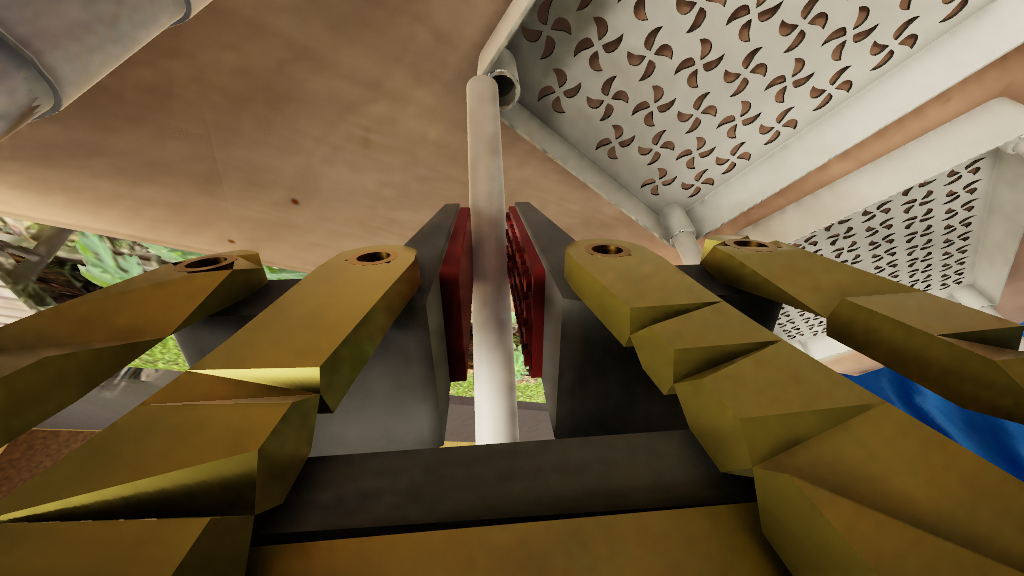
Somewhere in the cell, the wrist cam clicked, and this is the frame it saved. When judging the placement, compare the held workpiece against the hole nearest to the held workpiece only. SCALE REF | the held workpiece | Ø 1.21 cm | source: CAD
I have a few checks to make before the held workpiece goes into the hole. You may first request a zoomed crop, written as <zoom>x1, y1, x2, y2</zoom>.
<zoom>430, 0, 580, 150</zoom>
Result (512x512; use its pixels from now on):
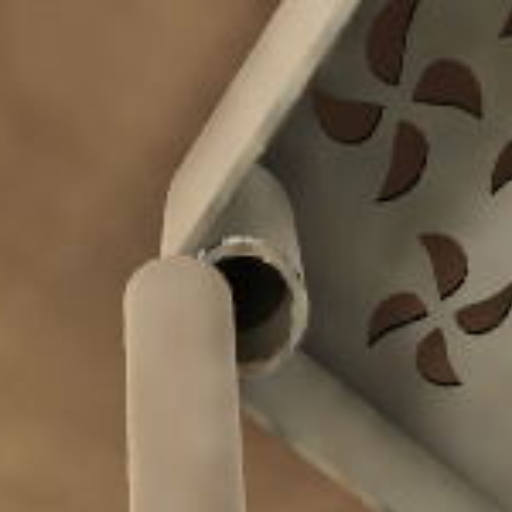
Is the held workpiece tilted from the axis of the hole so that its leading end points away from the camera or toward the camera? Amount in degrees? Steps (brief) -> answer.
If it were straight, the held workpiece would be seen about 23° from end-on
It's seen about 43° from end-on
Its rear end leans 43 - 23 = 20° away from the camera, so its leading end points toward the camera
Final answer: 20° toward
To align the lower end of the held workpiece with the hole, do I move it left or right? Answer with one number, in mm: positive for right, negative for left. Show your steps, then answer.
Leading end at x=178, y=300, hole at x=241, y=312
Gap along the axis ≈ 7.6 mm
Pushed straight in, it lands at x=177, y=271
Its miss has a component of 60.7 px left
Scale that way ≈ 8.4 px/mm
Offset = 60.7 / 8.4 = 7.2 mm
Final answer: 7.2
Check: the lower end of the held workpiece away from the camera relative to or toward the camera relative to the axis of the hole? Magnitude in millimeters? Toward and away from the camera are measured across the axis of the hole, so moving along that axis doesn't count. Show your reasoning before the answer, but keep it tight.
Leading end at x=178, y=300, hole at x=241, y=312
Gap along the axis ≈ 7.6 mm
Pushed straight in, it lands at x=177, y=271
Its miss has a component of 44.6 px toward the camera
Scale that way ≈ 9.04 px/mm
Offset = 44.6 / 9.04 = 4.9 mm
Final answer: 4.9 mm toward
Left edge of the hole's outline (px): x=189, y=315
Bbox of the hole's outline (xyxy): [190, 256, 292, 365]
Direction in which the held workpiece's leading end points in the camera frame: [-0.06, -0.96, 0.29]
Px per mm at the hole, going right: 8.3
